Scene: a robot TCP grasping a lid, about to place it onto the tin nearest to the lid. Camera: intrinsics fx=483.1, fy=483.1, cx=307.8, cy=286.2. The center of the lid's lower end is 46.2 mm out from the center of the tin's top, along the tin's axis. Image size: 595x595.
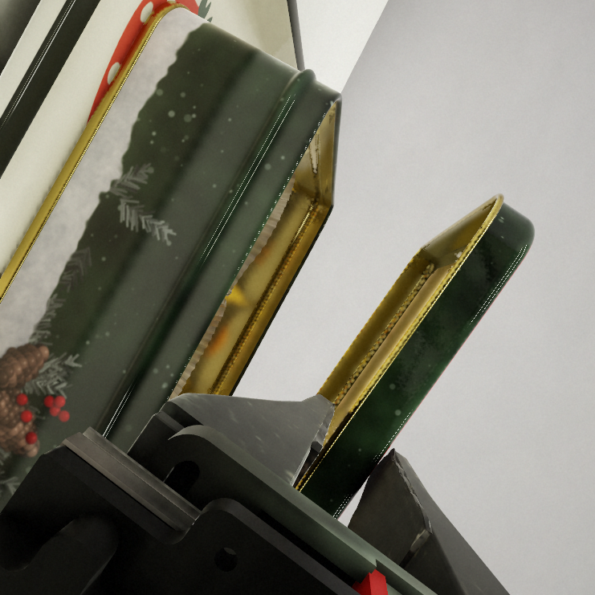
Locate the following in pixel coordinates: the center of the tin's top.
[246, 334]
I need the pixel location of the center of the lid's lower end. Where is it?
[336, 383]
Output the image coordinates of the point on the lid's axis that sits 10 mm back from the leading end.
[354, 395]
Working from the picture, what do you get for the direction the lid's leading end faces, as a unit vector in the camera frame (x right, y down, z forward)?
[-0.81, -0.57, 0.08]
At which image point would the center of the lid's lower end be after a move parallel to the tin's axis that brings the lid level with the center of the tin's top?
[249, 334]
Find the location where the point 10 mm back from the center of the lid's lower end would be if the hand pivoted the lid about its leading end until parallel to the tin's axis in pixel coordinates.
[356, 393]
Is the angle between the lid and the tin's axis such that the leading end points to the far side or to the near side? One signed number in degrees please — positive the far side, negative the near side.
0
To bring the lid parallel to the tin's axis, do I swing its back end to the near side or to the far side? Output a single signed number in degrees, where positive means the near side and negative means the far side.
0
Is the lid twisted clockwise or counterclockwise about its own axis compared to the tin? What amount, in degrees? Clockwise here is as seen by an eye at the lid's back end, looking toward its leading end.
2° counterclockwise
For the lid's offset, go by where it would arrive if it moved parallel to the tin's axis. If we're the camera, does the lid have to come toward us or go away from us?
toward us
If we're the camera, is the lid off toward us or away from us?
away from us
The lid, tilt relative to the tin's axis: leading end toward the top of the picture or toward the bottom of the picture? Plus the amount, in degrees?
7° up
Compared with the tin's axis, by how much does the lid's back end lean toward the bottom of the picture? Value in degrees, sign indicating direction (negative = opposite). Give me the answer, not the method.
7
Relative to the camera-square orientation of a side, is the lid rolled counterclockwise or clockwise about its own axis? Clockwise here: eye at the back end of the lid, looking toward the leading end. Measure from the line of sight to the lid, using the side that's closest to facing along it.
counterclockwise
